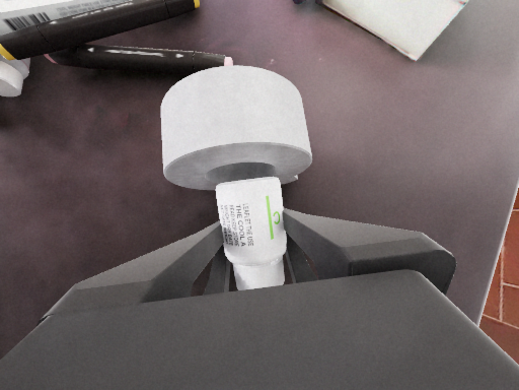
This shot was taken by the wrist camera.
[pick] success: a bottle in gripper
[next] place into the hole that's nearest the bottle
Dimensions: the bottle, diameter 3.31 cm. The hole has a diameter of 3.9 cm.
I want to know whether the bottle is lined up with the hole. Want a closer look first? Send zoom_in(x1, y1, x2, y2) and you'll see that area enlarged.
zoom_in(150, 90, 410, 350)
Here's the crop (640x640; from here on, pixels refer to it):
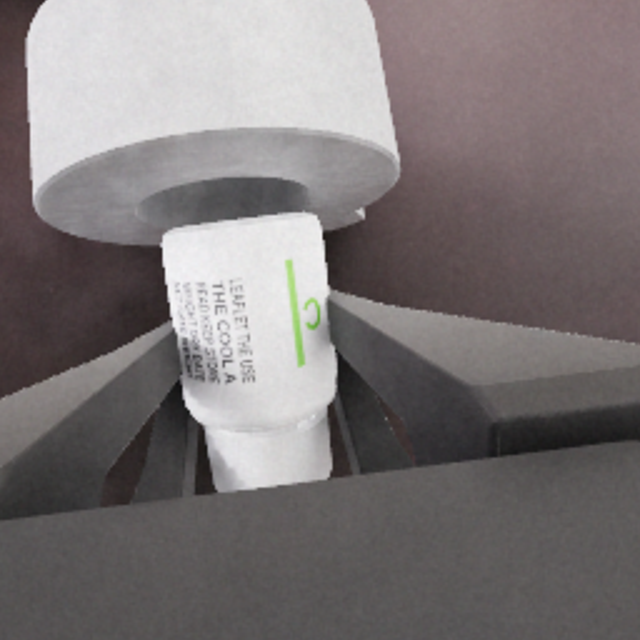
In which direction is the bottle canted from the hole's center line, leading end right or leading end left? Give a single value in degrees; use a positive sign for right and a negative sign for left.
-1
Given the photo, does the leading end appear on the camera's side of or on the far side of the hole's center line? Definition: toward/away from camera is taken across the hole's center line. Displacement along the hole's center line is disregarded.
camera's side
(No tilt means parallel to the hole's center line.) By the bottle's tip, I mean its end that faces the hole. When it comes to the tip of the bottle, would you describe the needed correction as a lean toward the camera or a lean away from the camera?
Away
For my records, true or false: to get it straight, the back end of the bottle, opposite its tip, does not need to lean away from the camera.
True
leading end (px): [239, 220]
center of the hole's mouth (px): [225, 207]
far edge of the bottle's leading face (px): [238, 219]
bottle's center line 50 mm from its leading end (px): [269, 447]
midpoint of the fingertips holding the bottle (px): [256, 327]
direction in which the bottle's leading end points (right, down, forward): [-0.12, -0.99, -0.10]
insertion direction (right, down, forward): [-0.13, -0.98, 0.17]
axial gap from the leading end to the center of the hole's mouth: 5.1 mm
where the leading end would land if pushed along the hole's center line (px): [237, 196]
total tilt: 15°
